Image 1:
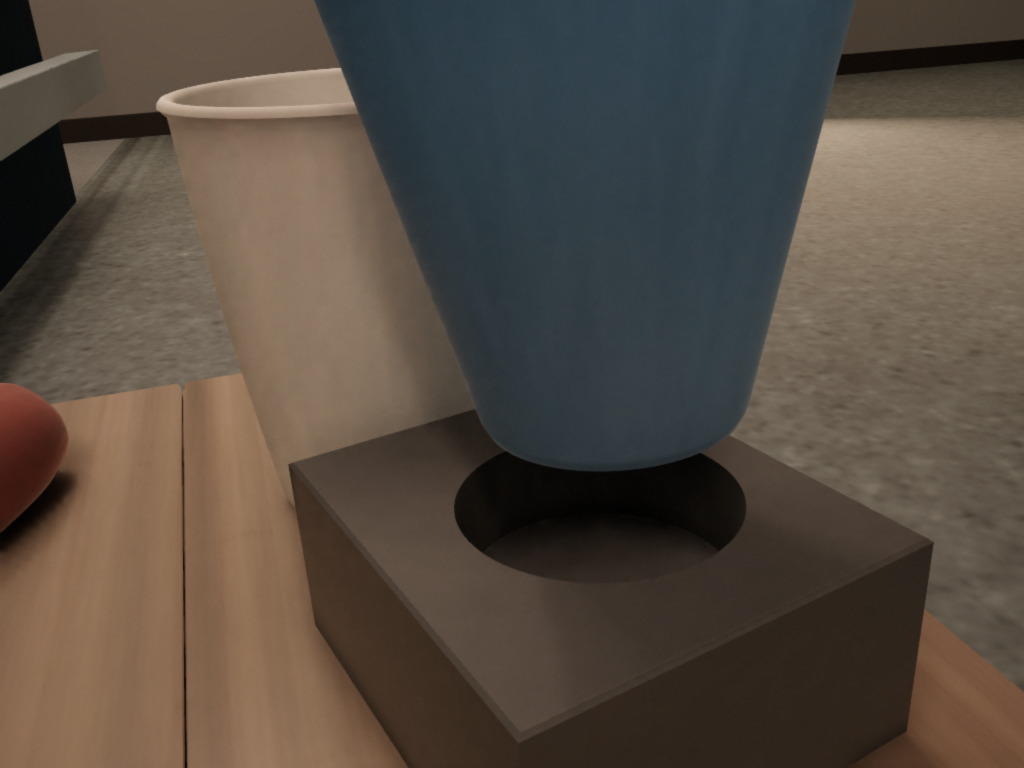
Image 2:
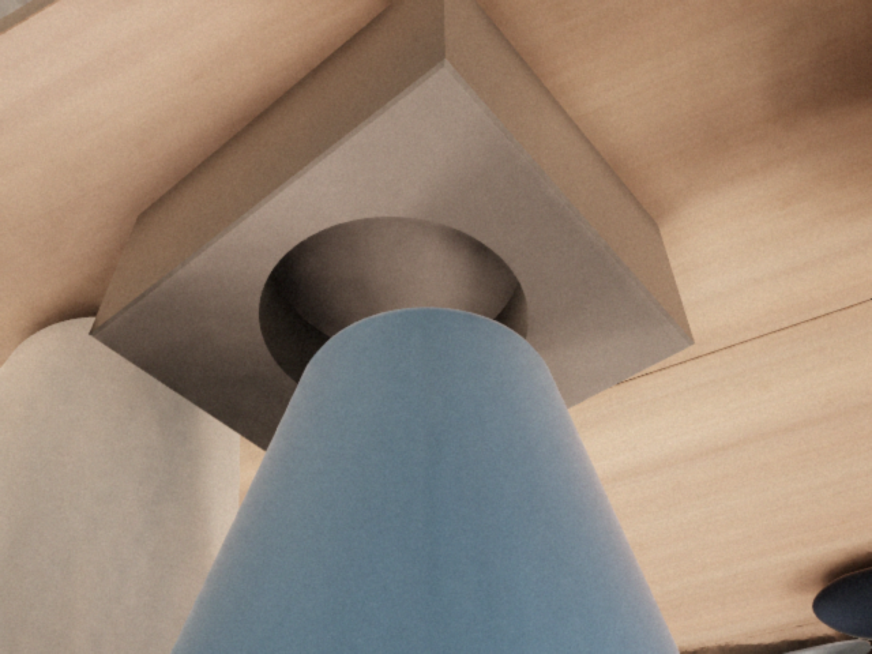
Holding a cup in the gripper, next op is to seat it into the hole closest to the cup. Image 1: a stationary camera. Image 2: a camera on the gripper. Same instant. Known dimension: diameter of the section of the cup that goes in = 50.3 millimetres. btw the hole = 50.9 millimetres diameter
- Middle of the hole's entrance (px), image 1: (598, 497)
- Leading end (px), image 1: (612, 414)
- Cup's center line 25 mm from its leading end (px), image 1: (602, 265)
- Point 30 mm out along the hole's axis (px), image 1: (594, 338)
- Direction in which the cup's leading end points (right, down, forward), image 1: [0.10, 0.91, 0.39]
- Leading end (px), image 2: (427, 389)
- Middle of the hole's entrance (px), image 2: (394, 326)
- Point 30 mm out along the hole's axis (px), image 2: (388, 450)
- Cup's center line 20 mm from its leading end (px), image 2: (427, 487)
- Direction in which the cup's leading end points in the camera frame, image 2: [0.00, -0.71, 0.70]
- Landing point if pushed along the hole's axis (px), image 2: (427, 313)
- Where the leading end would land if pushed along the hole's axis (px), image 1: (614, 517)
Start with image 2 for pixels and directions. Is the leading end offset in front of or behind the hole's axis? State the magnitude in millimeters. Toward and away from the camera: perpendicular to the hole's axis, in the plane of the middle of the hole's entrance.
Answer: In front, 3.5 mm
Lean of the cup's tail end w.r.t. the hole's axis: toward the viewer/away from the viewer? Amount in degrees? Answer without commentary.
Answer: Away, 3°
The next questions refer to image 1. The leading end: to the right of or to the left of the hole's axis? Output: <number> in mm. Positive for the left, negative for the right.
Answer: -2.7
